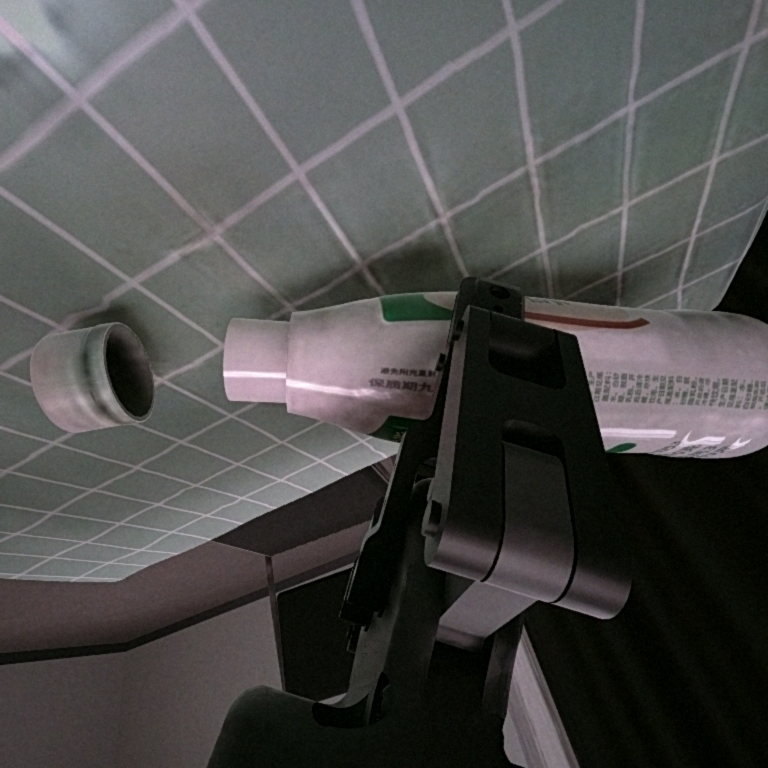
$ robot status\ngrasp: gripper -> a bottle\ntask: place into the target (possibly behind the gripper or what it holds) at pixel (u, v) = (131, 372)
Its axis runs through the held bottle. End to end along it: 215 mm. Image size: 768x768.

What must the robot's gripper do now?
Tilt the bottle's back end 14° up in the image, pivoting on its leading end. Shift the bottle 2 mm up in the image and 10 mm farther from the camera. Then slide it straight in.
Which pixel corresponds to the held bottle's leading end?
[233, 359]
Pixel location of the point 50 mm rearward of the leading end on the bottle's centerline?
[369, 366]
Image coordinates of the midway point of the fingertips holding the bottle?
[460, 357]
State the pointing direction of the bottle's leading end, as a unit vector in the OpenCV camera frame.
[-0.99, -0.05, -0.16]
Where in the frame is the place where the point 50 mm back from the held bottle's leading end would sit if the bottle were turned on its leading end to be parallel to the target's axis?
[367, 335]
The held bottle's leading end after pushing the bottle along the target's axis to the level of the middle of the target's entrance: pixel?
[120, 379]
